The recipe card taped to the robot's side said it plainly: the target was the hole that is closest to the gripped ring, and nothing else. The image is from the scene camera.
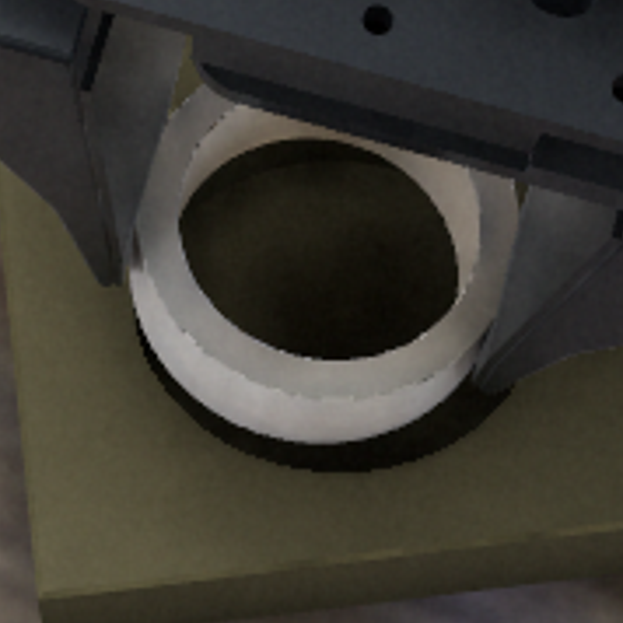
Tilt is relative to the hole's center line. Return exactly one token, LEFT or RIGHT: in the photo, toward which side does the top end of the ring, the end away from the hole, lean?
RIGHT

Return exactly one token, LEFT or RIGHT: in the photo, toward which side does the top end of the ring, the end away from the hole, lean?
RIGHT

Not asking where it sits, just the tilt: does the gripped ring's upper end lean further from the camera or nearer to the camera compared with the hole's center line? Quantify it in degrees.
8° nearer

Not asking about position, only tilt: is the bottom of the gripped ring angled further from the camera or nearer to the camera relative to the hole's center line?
Further

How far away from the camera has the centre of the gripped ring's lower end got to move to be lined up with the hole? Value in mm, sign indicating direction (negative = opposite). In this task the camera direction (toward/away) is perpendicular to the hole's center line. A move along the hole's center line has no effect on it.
0

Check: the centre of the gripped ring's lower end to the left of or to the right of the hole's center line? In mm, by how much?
3 mm left
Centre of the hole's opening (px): (336, 289)
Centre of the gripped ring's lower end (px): (314, 269)
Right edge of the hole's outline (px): (541, 298)
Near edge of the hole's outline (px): (329, 473)
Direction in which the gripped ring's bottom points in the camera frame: [-0.07, 0.40, 0.91]
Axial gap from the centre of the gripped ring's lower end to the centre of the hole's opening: 4 mm
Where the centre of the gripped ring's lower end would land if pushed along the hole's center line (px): (313, 287)
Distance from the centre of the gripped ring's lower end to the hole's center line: 3 mm
